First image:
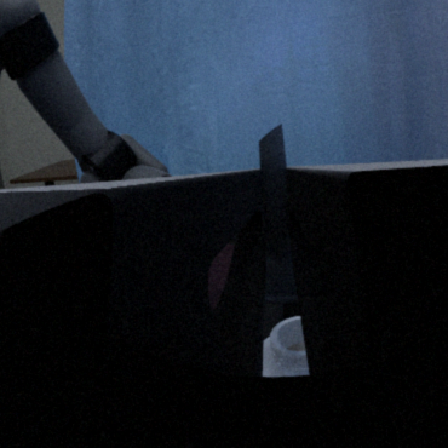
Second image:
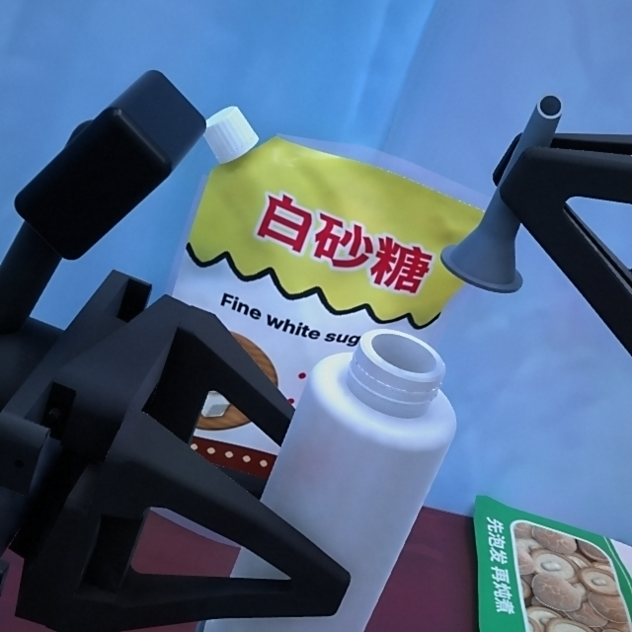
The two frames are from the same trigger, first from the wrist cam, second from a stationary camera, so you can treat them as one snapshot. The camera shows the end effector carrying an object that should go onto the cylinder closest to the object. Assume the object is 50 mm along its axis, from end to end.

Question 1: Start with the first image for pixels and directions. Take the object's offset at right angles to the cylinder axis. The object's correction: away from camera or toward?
Away from the camera.
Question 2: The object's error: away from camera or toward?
Toward the camera.
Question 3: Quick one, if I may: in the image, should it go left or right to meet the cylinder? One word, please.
right
